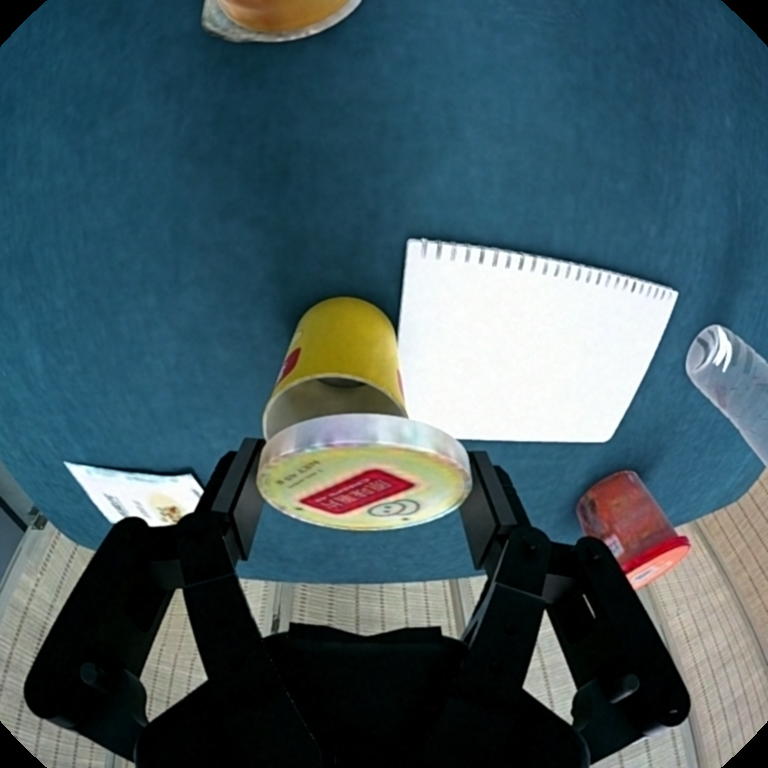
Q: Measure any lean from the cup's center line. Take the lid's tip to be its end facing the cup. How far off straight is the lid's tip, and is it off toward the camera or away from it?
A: 14°, toward the camera
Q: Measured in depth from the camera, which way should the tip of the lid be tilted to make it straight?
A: Away from the camera
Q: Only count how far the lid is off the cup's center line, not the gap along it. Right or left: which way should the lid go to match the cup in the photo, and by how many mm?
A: Left, 11.7 mm
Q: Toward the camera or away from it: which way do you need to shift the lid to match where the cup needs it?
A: Away
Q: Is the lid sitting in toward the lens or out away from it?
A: in
